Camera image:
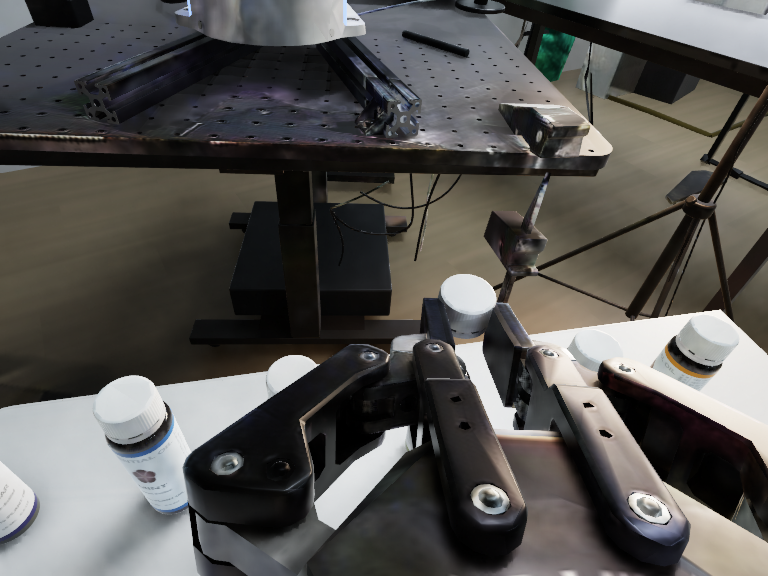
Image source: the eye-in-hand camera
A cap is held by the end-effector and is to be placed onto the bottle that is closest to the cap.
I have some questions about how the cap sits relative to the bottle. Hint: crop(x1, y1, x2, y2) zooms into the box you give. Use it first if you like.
crop(380, 260, 520, 400)
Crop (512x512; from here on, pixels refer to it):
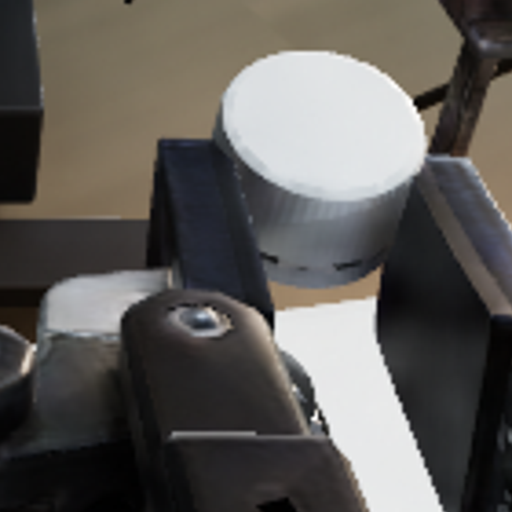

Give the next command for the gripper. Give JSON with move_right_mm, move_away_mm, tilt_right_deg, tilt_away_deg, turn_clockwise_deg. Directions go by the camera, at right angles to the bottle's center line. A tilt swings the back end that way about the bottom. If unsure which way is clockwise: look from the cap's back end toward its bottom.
{"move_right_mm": -0.4, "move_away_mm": -2.4, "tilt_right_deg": -1, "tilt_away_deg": 4, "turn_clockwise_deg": 0}
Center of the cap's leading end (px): (298, 208)
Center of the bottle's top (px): (247, 390)
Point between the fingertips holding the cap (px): (300, 234)
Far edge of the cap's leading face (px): (317, 138)
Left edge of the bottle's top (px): (180, 371)
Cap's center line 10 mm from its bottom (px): (316, 146)
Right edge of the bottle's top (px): (316, 409)
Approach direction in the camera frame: [-0.06, 0.73, 0.68]
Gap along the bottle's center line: 28.7 mm
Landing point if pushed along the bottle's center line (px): (255, 376)
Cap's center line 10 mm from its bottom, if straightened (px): (316, 141)
